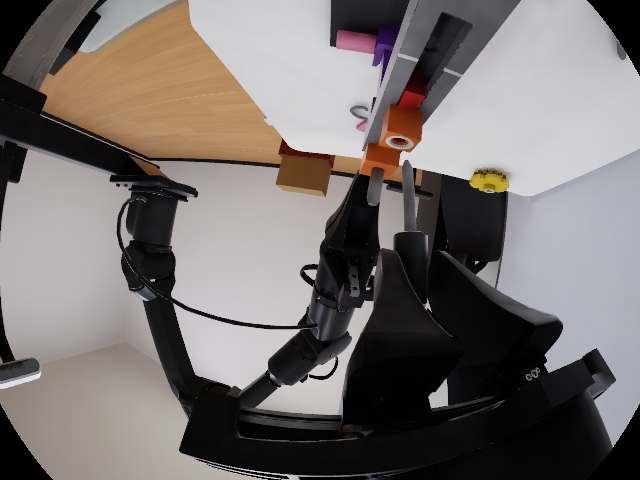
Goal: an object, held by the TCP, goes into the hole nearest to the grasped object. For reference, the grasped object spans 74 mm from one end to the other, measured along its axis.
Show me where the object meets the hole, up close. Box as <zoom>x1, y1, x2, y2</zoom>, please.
<zoom>350, 100, 460, 210</zoom>
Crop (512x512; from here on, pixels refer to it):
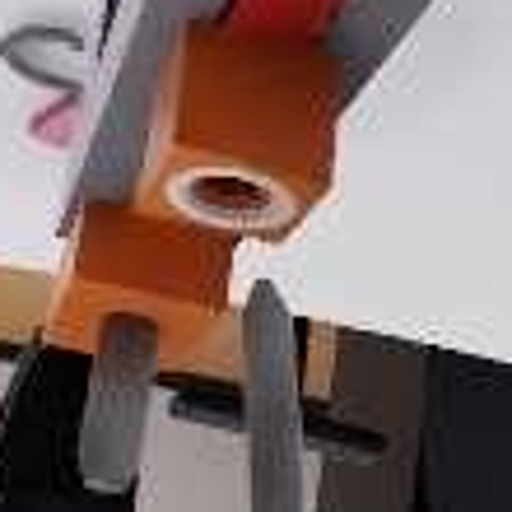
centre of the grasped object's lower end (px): [262, 279]
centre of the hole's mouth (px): [230, 199]
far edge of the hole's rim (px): [229, 218]
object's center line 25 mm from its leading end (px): [276, 486]
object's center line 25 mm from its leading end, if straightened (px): [234, 488]
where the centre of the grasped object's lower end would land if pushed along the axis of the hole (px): [268, 227]

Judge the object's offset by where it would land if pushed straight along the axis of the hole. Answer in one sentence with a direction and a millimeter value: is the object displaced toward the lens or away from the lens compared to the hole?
It is displaced 6 mm away from the lens.

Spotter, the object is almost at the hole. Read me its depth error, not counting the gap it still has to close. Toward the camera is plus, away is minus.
-6 mm

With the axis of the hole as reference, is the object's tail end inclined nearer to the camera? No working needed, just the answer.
yes

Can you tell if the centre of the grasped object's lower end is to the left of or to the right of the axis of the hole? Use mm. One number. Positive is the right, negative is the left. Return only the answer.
5

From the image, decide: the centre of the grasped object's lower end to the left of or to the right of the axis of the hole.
right

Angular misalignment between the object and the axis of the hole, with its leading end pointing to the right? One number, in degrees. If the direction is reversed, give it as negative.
-10

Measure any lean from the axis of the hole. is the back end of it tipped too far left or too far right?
right
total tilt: 12 degrees
